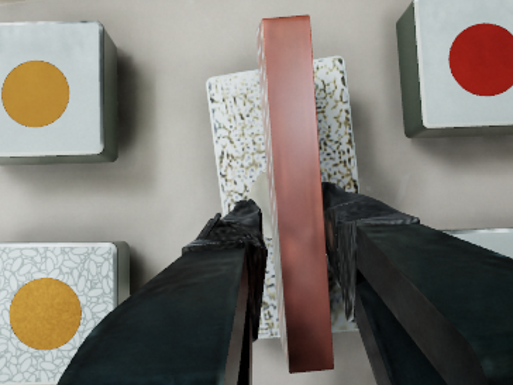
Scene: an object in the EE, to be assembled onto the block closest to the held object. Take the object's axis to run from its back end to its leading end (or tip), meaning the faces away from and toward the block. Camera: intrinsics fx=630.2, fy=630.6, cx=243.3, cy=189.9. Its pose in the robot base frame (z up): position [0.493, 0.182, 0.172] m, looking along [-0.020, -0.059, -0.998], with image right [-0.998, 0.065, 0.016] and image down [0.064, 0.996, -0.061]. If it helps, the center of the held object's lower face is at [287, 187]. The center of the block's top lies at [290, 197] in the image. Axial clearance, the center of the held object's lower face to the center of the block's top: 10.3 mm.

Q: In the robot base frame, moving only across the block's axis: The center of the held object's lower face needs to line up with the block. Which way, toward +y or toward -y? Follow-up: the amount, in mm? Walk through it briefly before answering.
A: Move to the right ≈ 1.6 mm, along [-1.00, 0.06, 0.00]
Move toward the bottom of the picture ≈ 1.9 mm, along [0.06, 1.00, 0.00]
y: 1.6 × 0.06 + 1.9 × 1.0 = 2.0 mm
So: +y, 2.0 mm
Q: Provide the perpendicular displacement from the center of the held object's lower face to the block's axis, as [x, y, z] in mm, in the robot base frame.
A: [-1.4, 2.0, 0.0]
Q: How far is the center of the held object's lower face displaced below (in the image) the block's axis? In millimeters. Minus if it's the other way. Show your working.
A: Leading end at [287, 187], block at [290, 197]
Gap along the axis ≈ 10.3 mm
Pushed straight on, it lands at [284, 189]
Its miss has a component of 7.3 px toward the top of the picture
Scale that way ≈ 3.82 px/mm
Offset = 7.3 / 3.82 = 1.9 mm
So: -1.9
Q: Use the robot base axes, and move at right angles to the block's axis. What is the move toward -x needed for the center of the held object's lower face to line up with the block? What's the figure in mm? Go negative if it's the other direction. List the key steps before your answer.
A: Move to the right ≈ 1.6 mm, along [-1.00, 0.06, 0.00]
Move toward the bottom of the picture ≈ 1.9 mm, along [0.06, 1.00, 0.00]
x: 1.6 × -1.0 + 1.9 × 0.06 = -1.5 mm
So: 1.5
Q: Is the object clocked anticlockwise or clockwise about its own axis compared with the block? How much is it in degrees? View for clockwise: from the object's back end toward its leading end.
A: Clockwise, 1 deg
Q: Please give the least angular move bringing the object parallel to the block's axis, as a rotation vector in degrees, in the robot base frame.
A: [11, 0, 0]
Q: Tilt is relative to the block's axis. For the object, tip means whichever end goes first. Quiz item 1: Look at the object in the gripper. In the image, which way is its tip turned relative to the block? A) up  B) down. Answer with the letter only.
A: A
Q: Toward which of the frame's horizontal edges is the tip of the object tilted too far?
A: Toward the top edge
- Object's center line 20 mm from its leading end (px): [296, 198]
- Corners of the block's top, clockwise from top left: [204, 69], [346, 55], [377, 326], [232, 342]
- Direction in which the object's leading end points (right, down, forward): [-0.03, -0.13, 0.99]
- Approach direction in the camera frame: [-0.02, 0.06, 1.00]
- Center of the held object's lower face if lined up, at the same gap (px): [293, 195]
